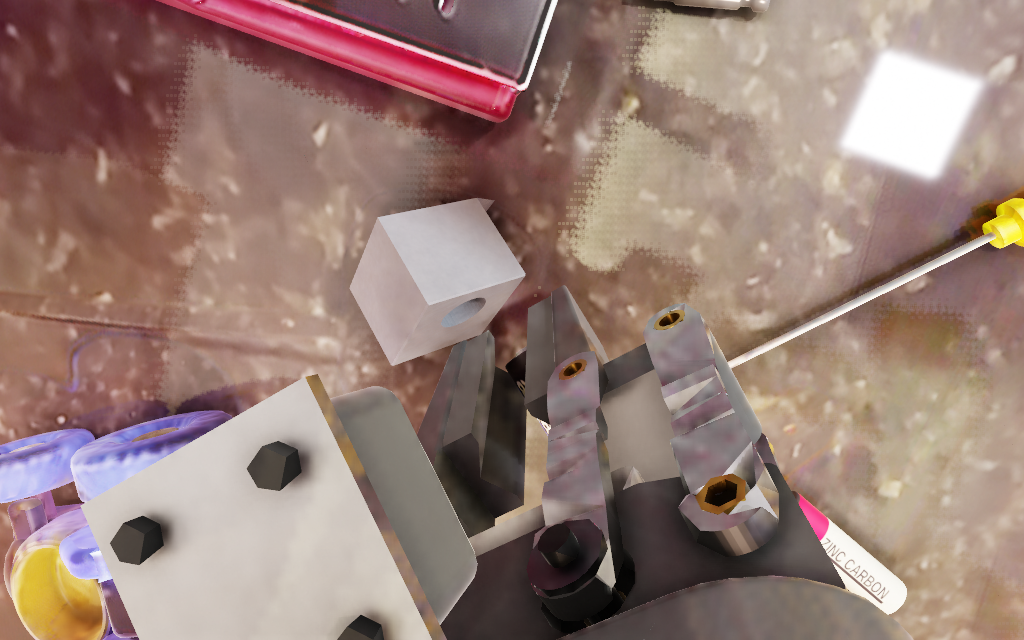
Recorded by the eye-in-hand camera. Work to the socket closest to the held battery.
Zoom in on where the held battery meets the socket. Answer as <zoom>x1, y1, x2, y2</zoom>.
<zoom>400, 250, 560, 410</zoom>
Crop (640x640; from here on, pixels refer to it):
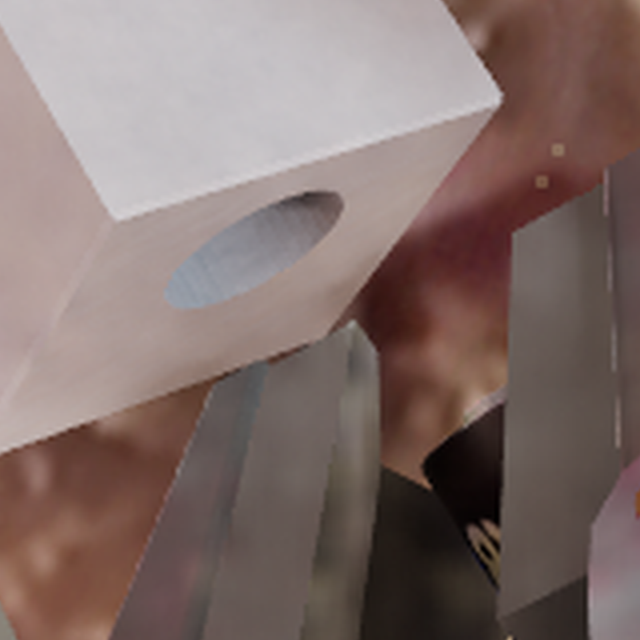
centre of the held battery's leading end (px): (490, 397)
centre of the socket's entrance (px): (255, 250)
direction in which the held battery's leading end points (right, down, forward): [-0.53, -0.83, 0.15]
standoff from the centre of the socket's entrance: 18.0 mm
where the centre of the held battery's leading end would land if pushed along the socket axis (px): (365, 195)
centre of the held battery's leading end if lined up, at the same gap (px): (378, 456)
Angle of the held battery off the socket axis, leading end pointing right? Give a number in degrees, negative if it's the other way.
-1
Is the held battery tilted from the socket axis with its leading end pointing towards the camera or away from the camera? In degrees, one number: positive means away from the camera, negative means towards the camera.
-7
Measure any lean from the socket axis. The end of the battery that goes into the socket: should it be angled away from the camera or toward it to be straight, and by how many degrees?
Away from the camera, 7°
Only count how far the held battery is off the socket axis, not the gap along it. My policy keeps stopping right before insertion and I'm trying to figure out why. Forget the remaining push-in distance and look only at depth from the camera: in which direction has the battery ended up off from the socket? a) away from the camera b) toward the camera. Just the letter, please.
a
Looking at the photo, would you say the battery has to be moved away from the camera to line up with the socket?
No
